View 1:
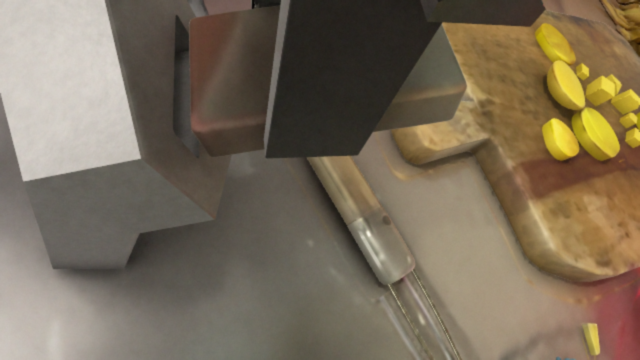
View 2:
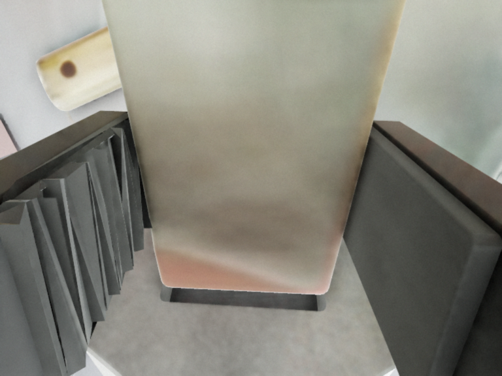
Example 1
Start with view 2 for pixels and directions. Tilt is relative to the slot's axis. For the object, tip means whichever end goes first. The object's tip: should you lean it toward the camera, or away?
away

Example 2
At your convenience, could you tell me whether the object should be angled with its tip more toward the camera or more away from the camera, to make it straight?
Away

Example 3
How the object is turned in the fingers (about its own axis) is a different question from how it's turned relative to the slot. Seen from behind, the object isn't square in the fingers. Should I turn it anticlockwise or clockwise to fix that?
anticlockwise

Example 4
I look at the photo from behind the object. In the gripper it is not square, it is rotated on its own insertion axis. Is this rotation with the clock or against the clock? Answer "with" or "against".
with

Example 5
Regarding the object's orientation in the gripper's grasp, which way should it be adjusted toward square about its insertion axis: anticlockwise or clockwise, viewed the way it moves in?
Anticlockwise

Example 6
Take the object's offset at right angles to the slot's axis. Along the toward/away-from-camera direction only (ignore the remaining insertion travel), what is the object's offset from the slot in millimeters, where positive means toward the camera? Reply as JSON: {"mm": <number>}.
{"mm": -2}
